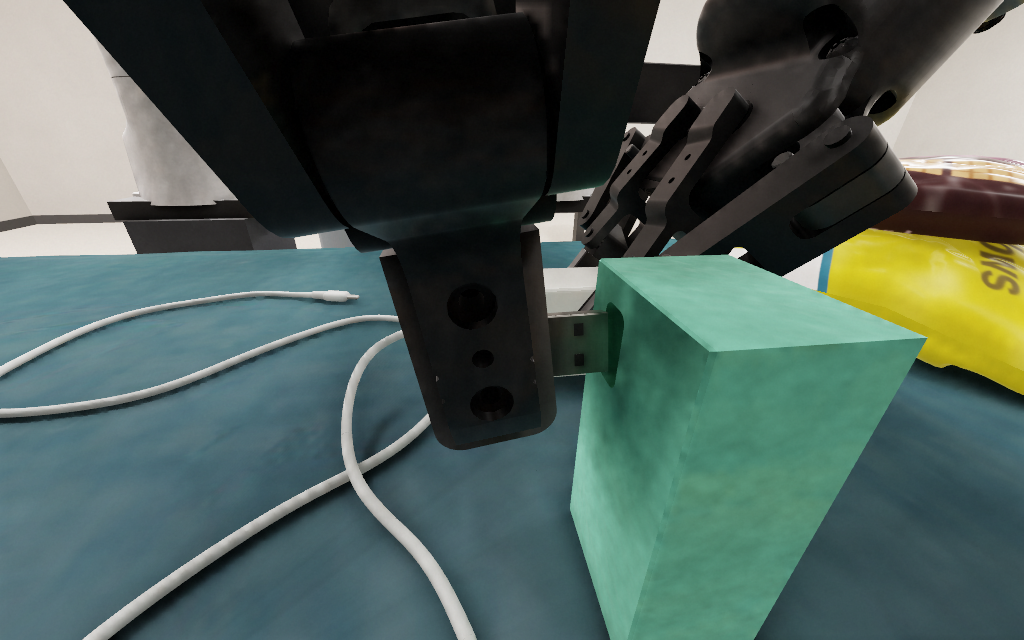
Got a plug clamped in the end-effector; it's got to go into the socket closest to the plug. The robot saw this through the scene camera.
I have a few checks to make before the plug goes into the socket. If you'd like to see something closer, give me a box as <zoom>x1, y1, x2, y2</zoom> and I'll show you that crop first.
<zoom>510, 260, 660, 410</zoom>
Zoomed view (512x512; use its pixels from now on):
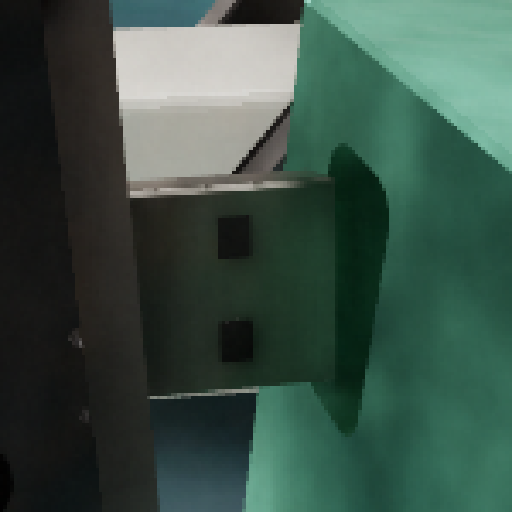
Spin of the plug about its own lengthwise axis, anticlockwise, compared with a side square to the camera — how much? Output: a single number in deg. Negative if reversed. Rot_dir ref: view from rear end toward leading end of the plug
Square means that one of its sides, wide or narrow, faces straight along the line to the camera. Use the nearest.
-13
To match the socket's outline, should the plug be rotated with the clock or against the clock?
with
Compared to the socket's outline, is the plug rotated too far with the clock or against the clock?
against
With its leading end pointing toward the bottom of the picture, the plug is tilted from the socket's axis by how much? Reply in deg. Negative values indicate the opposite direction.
-1
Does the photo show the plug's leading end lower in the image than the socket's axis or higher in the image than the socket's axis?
Higher
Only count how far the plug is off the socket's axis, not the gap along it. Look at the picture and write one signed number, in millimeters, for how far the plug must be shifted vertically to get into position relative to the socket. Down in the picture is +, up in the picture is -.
+1.1 mm
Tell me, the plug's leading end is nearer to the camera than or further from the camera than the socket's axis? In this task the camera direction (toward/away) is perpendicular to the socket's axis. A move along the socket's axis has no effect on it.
Further
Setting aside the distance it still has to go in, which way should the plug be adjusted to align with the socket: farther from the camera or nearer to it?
Nearer
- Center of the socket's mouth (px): (343, 291)
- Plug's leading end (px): (319, 273)
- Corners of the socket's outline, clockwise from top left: (333, 130), (394, 193), (353, 453), (301, 370)
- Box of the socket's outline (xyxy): [301, 130, 394, 453]
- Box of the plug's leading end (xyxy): [304, 168, 335, 382]
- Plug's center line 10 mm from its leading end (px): (155, 286)
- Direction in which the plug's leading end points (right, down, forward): [0.99, -0.07, 0.14]
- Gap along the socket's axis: 0.3 mm
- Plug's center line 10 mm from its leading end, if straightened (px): (154, 283)
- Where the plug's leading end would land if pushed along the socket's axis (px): (324, 273)
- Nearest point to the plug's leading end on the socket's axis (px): (338, 291)
